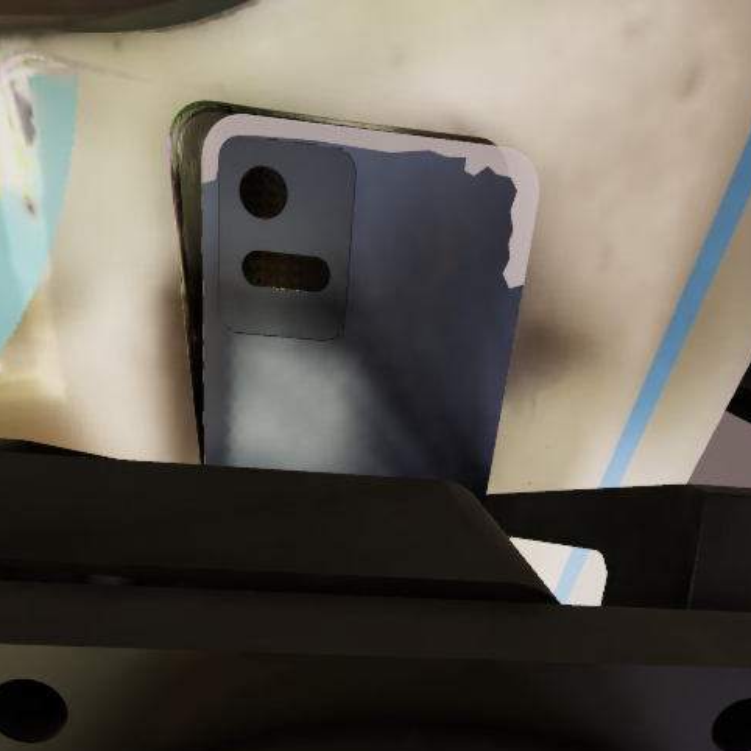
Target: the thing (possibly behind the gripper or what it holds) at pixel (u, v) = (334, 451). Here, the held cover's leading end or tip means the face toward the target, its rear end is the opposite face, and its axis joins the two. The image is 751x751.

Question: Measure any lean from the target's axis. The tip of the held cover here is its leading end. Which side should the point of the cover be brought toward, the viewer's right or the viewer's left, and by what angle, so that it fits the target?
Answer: The viewer's left, 5°
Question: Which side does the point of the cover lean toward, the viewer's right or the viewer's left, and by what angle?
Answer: The viewer's right, 5°
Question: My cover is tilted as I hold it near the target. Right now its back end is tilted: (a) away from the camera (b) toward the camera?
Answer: b
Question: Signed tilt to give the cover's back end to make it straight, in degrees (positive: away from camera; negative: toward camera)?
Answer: +13°
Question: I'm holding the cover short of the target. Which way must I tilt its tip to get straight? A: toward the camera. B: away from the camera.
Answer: A
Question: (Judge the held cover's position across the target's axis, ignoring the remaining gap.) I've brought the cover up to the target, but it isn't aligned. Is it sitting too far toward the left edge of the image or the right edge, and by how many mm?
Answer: The right edge, 0.9 mm
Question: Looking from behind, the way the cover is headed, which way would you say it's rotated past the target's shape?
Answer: Clockwise.
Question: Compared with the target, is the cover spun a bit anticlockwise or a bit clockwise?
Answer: clockwise
